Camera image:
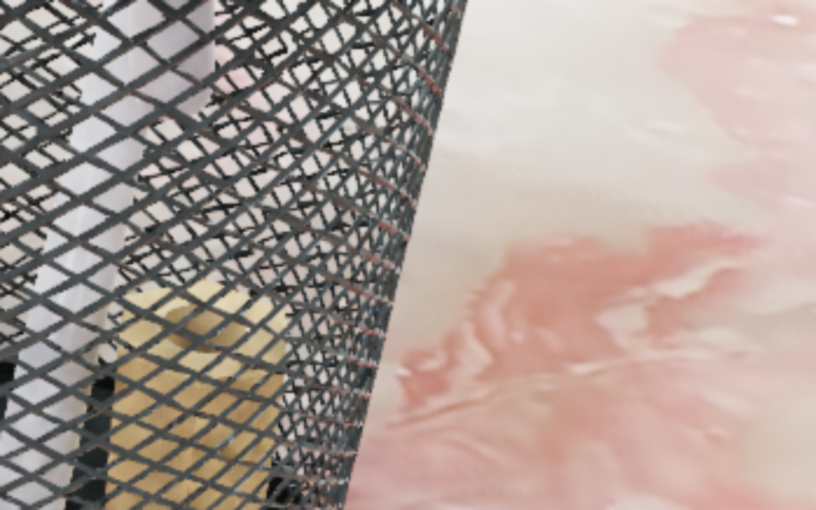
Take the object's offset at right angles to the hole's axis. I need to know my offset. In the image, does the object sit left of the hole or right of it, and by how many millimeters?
Left of it, 5.0 mm
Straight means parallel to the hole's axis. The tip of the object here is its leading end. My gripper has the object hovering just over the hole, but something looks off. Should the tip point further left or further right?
Further left.
